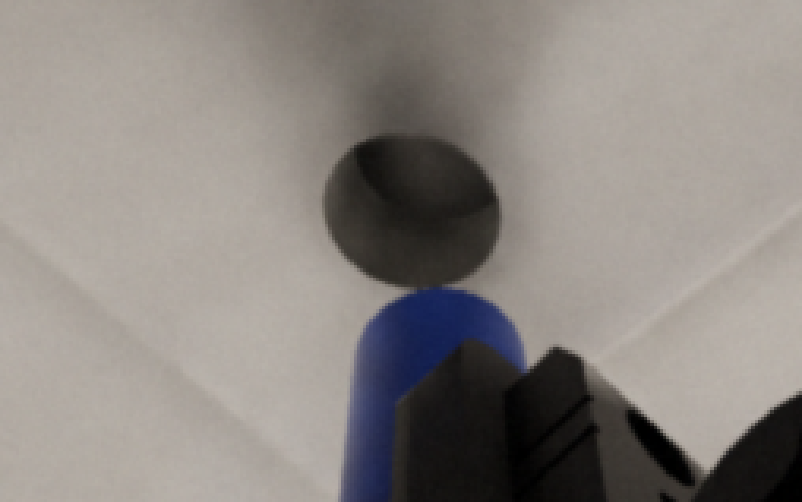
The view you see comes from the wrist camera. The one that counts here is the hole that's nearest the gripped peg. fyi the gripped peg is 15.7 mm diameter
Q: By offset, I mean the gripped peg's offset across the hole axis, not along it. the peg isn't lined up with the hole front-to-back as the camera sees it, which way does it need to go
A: forward, toward the camera
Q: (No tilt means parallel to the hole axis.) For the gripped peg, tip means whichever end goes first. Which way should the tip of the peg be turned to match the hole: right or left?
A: Right
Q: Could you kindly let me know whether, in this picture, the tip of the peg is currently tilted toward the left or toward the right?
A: The tip is tilted toward the left.
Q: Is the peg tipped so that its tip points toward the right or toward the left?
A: Its tip points toward the left.
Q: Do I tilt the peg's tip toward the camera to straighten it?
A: Yes.
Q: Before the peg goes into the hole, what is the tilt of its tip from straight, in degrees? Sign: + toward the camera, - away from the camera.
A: -11°
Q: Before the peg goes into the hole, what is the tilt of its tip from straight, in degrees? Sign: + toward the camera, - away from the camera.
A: -11°
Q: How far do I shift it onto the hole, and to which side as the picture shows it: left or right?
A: 7 mm to the left
